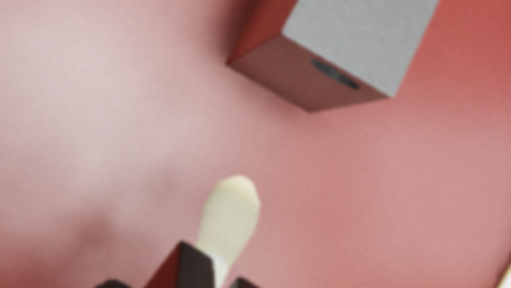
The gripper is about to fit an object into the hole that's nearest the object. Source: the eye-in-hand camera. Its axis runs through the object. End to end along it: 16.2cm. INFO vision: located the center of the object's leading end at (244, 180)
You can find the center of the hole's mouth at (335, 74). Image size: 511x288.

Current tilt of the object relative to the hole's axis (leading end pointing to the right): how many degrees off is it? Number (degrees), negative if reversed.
-5
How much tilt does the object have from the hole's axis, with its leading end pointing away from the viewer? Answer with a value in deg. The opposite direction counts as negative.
21
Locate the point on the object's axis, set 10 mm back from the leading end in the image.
(226, 224)
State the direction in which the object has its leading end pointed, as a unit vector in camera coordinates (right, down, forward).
[0.33, -0.71, 0.62]
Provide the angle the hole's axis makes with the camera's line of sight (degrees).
76°
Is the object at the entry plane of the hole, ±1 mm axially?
No
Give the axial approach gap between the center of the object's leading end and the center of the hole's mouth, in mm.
27.0 mm
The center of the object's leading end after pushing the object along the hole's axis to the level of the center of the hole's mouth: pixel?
(303, 64)
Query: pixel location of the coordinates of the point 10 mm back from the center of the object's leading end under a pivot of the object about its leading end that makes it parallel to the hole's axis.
(221, 226)
